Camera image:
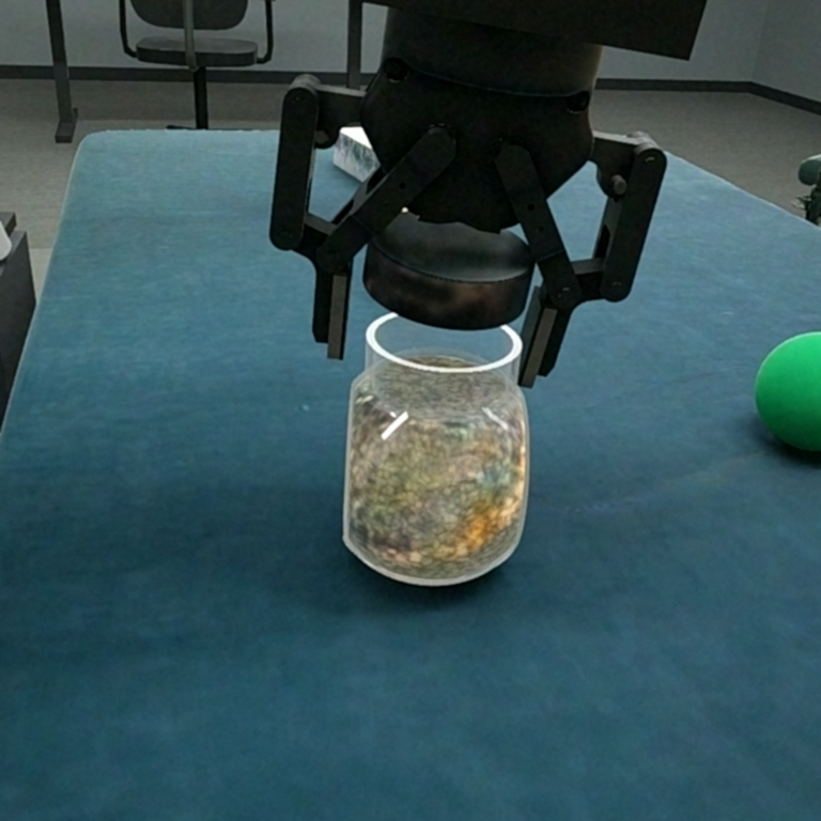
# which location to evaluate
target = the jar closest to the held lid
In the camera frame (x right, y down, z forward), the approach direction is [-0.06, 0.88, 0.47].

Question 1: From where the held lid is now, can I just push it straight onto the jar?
Not yet. Tilt the held lid's rear end 6° left and 6° away from the camera, pivoting on its lower end. Move the held lid 1 mm right and 14 mm towards the camera. Then slide it straight on.
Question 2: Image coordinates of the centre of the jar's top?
(443, 338)
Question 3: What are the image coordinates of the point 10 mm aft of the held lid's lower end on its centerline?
(448, 266)
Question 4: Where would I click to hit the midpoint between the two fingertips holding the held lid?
(428, 369)
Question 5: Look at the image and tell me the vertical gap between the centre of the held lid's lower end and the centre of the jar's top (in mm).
15
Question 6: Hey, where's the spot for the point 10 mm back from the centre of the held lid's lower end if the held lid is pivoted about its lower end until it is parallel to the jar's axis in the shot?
(446, 265)
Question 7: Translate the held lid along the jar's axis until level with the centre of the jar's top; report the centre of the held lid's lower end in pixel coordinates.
(441, 324)
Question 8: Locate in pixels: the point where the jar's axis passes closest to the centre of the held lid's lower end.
(446, 302)
